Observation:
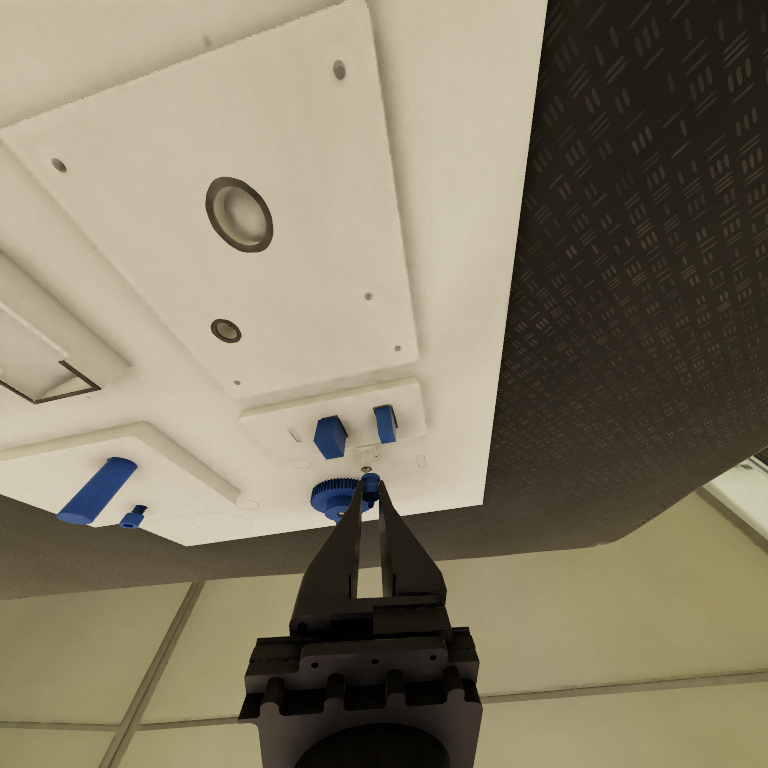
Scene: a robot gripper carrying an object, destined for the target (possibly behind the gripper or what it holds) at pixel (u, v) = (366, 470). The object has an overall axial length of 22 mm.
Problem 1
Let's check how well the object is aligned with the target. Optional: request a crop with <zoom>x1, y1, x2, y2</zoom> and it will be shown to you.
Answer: <zoom>320, 450, 420, 550</zoom>
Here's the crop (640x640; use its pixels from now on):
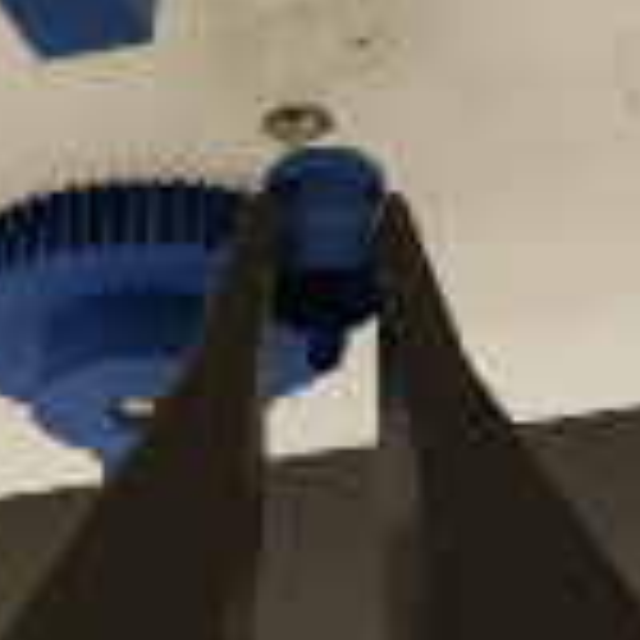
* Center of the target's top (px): (297, 129)
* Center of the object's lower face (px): (324, 181)
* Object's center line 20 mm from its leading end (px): (323, 345)
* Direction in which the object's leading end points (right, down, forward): [-0.04, -0.54, 0.84]
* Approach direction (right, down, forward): [-0.05, -0.64, 0.76]
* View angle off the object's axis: 54.7 deg
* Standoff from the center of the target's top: 5.4 mm
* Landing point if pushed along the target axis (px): (324, 138)
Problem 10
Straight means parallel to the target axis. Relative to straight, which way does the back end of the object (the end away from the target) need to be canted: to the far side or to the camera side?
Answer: Far side
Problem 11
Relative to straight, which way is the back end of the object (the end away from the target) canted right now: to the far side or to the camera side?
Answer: Camera side
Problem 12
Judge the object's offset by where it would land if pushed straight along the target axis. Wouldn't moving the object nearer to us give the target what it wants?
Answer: Yes
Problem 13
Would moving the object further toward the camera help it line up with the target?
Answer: Yes
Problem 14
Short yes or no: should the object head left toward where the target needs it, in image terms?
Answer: Yes
